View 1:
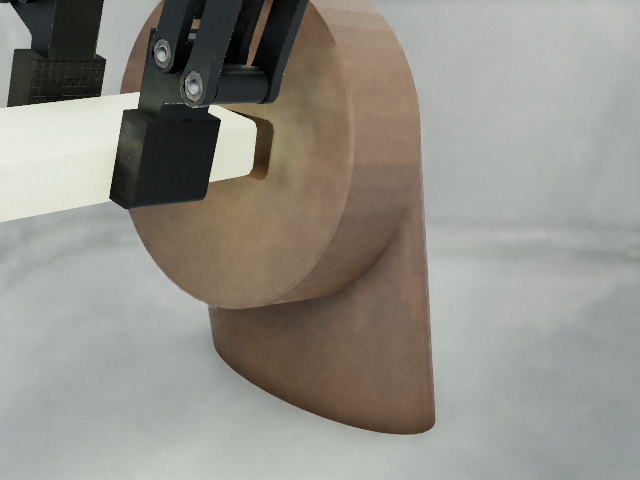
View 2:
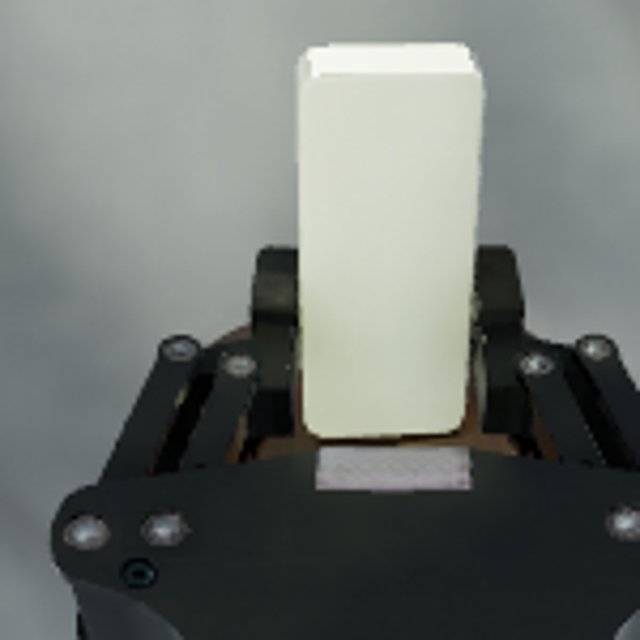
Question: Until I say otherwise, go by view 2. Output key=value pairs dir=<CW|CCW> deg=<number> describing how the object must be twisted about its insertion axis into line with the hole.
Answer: dir=CCW deg=5
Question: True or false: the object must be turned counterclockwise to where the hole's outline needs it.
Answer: True
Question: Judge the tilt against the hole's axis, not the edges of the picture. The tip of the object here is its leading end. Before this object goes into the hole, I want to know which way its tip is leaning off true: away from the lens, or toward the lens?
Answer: Toward the lens
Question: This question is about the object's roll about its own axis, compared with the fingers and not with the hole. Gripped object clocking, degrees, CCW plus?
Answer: +3°
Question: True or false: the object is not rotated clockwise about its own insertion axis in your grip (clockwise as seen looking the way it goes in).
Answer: True
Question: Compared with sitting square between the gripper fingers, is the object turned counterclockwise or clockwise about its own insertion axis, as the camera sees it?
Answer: Counterclockwise
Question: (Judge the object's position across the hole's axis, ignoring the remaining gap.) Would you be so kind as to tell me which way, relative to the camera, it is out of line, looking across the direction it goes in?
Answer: Toward the camera
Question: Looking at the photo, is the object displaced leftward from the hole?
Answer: Yes
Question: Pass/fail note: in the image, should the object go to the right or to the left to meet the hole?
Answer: To the right
